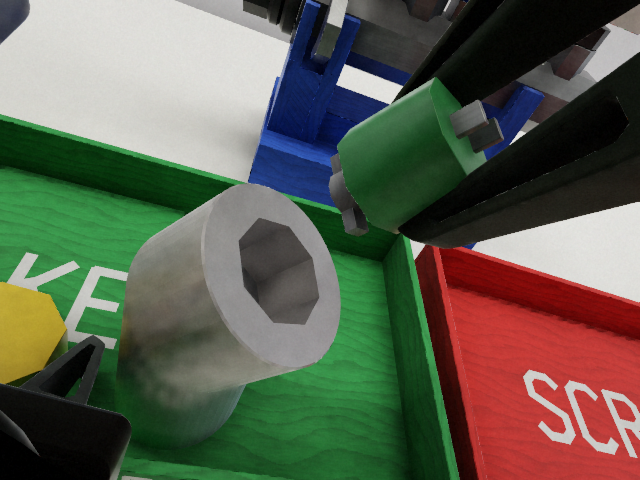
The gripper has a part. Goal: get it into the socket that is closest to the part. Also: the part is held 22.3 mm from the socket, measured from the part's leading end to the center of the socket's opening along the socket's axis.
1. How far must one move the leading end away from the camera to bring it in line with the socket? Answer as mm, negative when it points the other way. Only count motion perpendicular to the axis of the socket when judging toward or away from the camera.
-10.4

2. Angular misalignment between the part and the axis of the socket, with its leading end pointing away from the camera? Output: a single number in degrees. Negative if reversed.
0

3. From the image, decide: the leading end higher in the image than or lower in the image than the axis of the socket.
higher

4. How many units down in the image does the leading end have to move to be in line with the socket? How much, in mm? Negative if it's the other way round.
11.2
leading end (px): (343, 196)
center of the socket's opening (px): (281, 270)
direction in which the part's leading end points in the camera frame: [-0.76, 0.35, 0.55]
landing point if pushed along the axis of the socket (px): (284, 226)
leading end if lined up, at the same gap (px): (344, 243)
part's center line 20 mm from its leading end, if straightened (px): (406, 164)
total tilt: 0°
